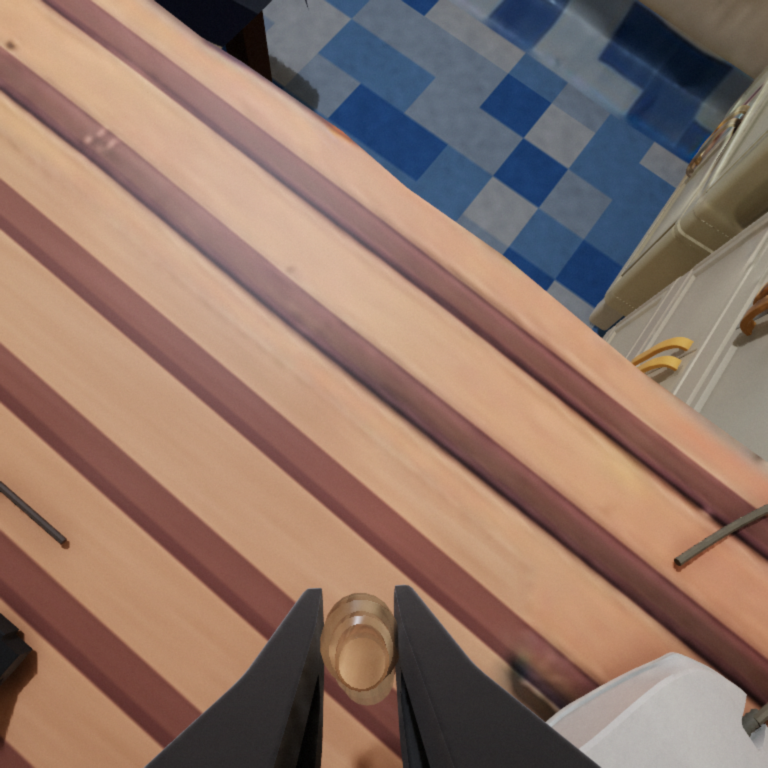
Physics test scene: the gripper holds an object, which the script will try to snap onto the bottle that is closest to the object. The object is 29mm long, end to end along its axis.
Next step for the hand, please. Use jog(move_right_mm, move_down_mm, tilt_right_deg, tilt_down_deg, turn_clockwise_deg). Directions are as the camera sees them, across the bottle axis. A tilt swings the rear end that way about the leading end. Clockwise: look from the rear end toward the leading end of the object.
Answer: jog(1.9, 9.3, 2, 2, 0)
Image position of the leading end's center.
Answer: [360, 630]
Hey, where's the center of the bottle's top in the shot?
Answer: [368, 676]
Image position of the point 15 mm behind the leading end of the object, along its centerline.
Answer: [360, 645]
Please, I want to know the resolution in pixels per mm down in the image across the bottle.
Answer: 5.5
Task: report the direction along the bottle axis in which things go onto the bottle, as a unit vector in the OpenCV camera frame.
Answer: [-0.09, 0.23, 0.97]
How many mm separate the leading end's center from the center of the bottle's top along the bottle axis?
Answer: Can't tell exactly when looking along the axis: probably 0 to 7 mm. A look from the side would help.
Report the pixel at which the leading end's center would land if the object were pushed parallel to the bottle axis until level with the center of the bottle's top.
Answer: [358, 626]
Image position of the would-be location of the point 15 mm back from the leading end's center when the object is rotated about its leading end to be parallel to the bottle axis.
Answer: [364, 647]
